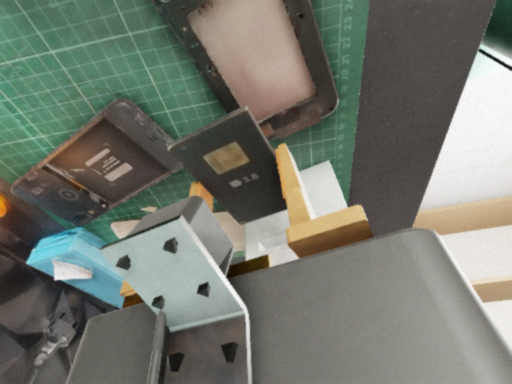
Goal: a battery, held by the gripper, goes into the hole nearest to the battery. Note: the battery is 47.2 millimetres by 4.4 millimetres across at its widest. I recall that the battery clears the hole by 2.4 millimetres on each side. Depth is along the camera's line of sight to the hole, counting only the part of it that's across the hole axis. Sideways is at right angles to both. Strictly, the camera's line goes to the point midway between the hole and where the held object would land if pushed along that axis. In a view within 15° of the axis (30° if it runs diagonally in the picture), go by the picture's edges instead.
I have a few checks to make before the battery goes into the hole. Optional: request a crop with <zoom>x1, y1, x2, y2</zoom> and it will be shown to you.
<zoom>190, 100, 390, 300</zoom>
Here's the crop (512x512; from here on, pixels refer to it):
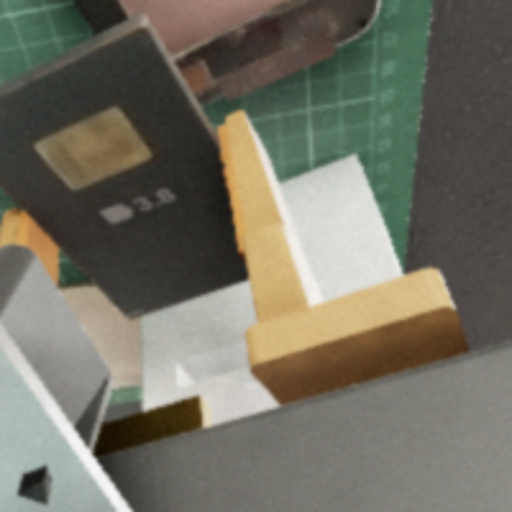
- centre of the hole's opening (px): (256, 350)
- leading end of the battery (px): (206, 289)
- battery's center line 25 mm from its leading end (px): (162, 232)
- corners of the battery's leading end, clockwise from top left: (129, 309), (289, 254), (291, 268), (128, 321)
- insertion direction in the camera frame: [0.45, 0.60, 0.66]
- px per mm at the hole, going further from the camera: 2.8
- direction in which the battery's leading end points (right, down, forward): [0.46, 0.60, 0.66]
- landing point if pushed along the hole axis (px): (250, 346)

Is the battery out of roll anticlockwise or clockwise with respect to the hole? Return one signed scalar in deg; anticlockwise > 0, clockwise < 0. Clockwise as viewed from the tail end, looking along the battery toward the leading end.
-1

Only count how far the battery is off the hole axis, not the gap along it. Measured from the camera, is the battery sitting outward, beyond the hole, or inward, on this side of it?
Outward

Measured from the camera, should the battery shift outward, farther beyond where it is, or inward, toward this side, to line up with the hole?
Inward

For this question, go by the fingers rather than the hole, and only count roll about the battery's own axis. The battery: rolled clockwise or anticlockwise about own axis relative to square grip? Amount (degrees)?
1° clockwise
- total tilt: 1°
